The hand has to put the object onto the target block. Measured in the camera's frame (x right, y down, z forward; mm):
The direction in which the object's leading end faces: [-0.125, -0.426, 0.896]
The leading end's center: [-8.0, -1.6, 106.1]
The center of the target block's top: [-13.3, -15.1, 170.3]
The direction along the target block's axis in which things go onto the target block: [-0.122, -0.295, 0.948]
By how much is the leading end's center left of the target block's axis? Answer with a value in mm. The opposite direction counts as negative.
2.7
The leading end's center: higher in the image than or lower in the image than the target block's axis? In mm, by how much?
Higher, 6.2 mm
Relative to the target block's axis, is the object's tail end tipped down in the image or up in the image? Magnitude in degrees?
Down, 8°
